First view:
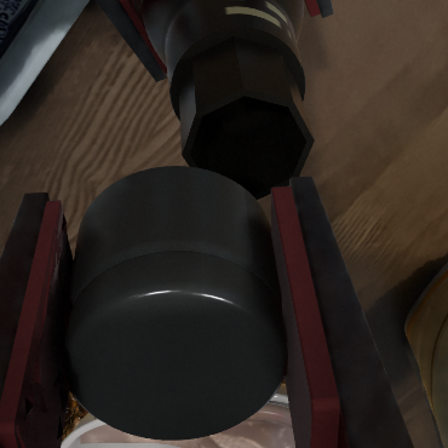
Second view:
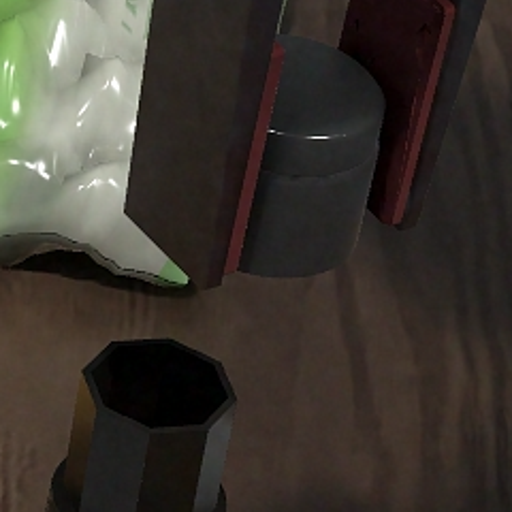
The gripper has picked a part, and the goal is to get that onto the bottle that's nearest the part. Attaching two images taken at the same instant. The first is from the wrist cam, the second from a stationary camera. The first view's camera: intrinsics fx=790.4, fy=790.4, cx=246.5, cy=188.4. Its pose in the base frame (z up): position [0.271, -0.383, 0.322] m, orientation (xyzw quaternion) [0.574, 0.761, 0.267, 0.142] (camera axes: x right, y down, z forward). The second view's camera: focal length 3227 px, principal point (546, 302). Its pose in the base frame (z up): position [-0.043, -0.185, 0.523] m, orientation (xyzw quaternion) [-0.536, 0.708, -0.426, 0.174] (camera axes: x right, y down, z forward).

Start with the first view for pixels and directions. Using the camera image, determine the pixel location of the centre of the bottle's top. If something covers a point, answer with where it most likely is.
(248, 148)
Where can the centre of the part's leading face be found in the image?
(175, 247)
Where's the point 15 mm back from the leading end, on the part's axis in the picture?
(176, 311)
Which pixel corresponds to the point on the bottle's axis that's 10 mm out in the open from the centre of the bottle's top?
(253, 177)
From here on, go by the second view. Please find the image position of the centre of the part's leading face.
(263, 219)
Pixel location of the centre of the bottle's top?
(159, 384)
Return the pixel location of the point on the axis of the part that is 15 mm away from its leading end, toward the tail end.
(279, 143)
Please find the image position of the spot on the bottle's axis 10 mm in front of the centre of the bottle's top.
(168, 337)
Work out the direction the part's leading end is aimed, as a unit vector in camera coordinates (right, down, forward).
[-0.22, 0.79, 0.57]
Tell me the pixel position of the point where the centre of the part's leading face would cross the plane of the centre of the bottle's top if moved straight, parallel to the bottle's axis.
(234, 365)
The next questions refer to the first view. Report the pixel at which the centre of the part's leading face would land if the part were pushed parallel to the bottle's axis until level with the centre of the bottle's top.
(173, 148)
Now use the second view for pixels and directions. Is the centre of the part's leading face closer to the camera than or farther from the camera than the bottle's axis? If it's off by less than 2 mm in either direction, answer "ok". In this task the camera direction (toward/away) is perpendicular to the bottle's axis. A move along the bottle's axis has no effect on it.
Farther
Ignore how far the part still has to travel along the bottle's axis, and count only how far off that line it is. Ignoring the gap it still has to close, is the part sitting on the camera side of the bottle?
No
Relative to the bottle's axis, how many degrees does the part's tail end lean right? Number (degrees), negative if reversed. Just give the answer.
0.7
